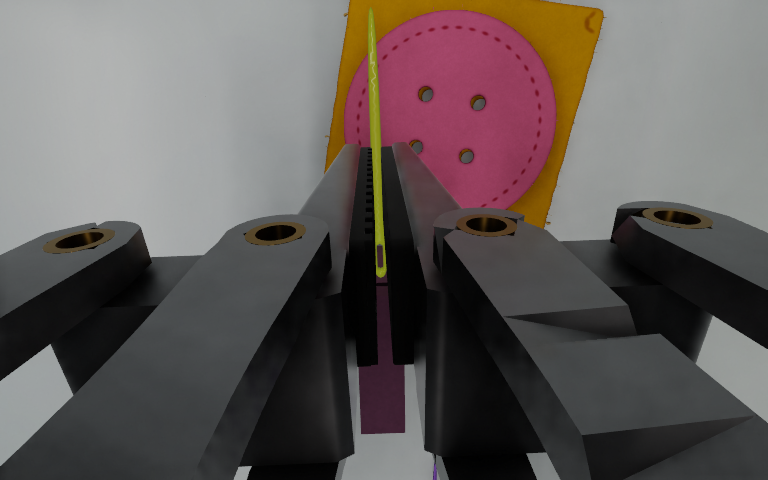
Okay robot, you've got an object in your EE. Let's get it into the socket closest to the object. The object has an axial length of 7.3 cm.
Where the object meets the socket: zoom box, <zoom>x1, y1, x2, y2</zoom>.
<zoom>300, 200, 430, 330</zoom>
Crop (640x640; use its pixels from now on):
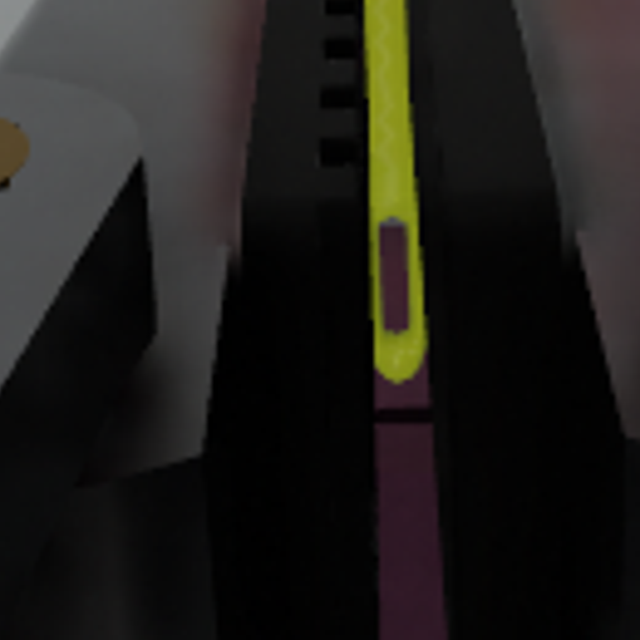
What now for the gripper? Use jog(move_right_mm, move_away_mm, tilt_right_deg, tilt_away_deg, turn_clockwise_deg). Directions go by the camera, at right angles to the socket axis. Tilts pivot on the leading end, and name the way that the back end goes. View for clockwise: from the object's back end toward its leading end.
jog(0.7, -1.0, 1, 16, 0)
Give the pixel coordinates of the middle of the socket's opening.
(409, 415)
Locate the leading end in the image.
(398, 378)
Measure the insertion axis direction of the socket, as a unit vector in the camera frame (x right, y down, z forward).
[0.02, 0.97, 0.22]
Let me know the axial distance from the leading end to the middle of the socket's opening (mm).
2.2 mm
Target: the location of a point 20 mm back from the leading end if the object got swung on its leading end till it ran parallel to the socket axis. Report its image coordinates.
(390, 65)
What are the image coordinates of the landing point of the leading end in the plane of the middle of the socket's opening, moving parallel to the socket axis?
(399, 410)
